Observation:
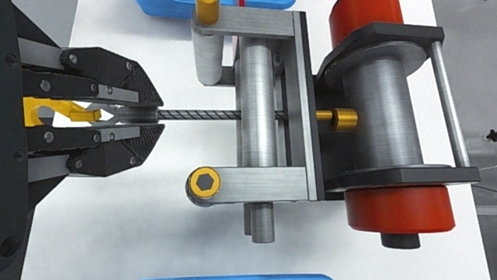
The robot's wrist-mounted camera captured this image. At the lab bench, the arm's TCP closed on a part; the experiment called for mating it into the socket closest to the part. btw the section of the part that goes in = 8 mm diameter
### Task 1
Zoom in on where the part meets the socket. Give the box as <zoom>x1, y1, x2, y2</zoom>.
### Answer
<zoom>270, 80, 370, 180</zoom>
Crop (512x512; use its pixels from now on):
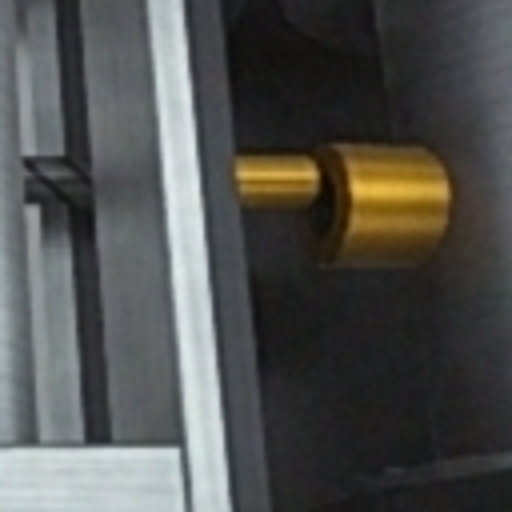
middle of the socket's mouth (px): x=322, y=205
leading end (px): x=310, y=181
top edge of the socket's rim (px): x=323, y=177
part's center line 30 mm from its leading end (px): x=135, y=181
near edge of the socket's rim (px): x=335, y=206
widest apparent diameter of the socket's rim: 57 px
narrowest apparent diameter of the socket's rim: 26 px
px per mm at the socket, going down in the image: 6.1
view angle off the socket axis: 64 deg
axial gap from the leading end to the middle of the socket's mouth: 2 mm
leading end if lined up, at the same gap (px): x=309, y=205
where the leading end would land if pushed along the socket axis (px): x=322, y=181
